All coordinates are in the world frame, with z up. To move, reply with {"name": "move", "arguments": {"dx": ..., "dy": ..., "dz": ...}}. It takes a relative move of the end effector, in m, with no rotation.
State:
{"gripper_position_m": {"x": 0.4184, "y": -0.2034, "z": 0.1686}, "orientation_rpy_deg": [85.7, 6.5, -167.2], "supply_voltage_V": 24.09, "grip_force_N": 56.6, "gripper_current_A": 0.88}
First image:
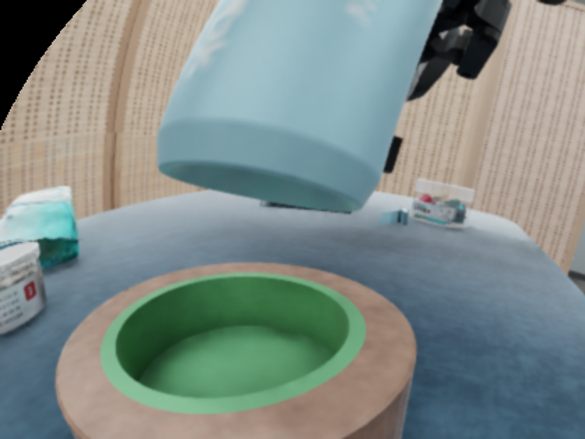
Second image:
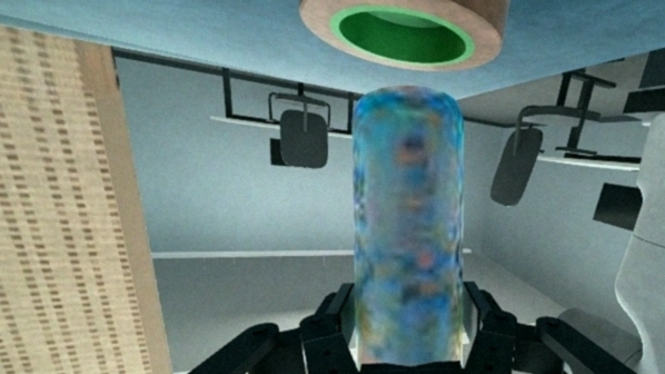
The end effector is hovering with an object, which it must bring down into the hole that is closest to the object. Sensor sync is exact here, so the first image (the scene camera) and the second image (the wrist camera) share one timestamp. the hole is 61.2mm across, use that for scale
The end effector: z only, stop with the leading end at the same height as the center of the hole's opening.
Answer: {"name": "move", "arguments": {"dx": 0.0000, "dy": 0.0000, "dz": -0.0306}}
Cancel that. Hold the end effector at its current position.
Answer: {"name": "move", "arguments": {"dx": 0.0000, "dy": 0.0000, "dz": 0.0000}}
